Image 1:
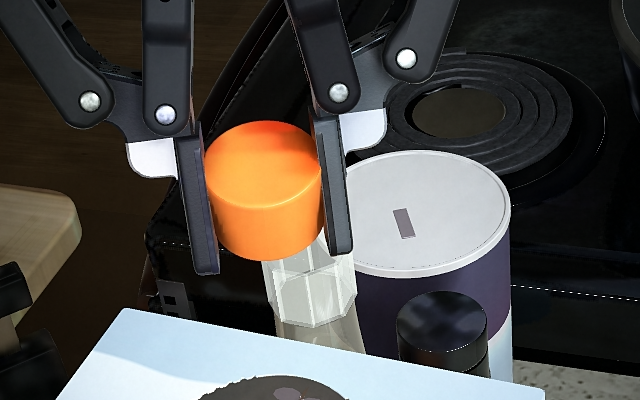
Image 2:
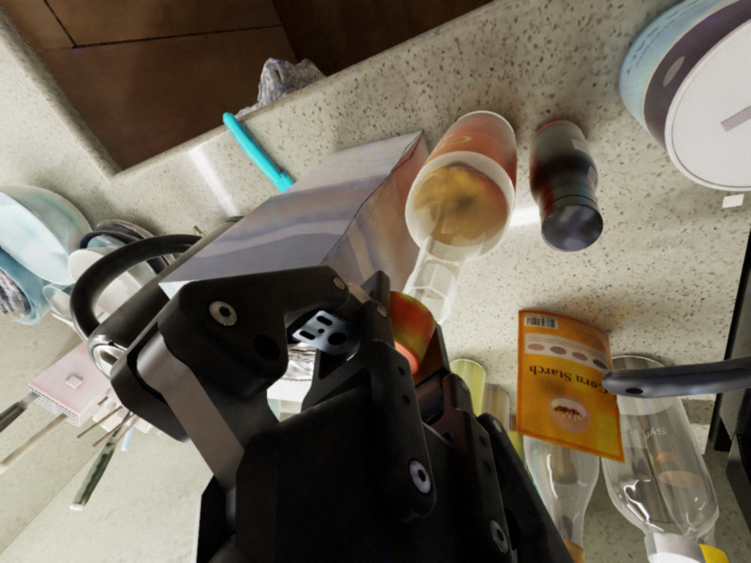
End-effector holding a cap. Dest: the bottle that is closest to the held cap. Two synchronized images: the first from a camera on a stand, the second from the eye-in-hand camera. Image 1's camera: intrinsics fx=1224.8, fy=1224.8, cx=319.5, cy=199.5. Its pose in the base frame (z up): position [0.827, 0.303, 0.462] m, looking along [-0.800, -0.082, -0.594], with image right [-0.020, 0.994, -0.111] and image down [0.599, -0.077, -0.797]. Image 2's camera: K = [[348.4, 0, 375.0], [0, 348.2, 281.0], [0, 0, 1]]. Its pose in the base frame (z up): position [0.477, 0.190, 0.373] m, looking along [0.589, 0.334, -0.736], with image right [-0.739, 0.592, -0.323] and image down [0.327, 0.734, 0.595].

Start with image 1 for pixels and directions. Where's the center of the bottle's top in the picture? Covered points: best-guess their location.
(305, 247)
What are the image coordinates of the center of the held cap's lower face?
(269, 218)
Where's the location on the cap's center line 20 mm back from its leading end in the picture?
(262, 168)
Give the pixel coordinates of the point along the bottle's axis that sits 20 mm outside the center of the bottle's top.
(296, 189)
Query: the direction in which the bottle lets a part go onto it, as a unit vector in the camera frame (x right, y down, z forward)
[0.11, 0.80, 0.59]
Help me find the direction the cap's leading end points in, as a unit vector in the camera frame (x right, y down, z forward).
[0.06, 0.66, 0.75]
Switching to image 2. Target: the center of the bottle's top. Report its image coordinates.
(425, 305)
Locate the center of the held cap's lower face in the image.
(403, 313)
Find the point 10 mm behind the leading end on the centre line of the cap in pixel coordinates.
(394, 330)
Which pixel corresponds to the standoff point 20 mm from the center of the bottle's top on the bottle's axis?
(415, 335)
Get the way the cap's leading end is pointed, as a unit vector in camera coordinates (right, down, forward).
[0.43, -0.69, 0.58]
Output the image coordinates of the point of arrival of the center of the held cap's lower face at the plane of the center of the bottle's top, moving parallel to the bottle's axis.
(410, 295)
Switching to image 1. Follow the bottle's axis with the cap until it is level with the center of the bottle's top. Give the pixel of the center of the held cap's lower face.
(275, 256)
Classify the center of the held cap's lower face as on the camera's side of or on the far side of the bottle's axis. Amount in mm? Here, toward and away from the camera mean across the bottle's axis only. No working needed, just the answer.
Camera's side, 1.8 mm
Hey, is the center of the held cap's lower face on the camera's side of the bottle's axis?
Yes
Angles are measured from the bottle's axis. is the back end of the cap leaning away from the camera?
no
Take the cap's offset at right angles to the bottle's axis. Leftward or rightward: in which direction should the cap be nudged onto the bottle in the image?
Rightward
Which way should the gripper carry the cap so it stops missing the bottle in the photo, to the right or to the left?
It should carry it to the right.
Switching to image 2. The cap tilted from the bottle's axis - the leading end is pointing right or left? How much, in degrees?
Right, 5 degrees
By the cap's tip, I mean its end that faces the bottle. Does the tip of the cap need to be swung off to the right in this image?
No.
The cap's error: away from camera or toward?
Toward the camera.
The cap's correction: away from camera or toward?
Away from the camera.
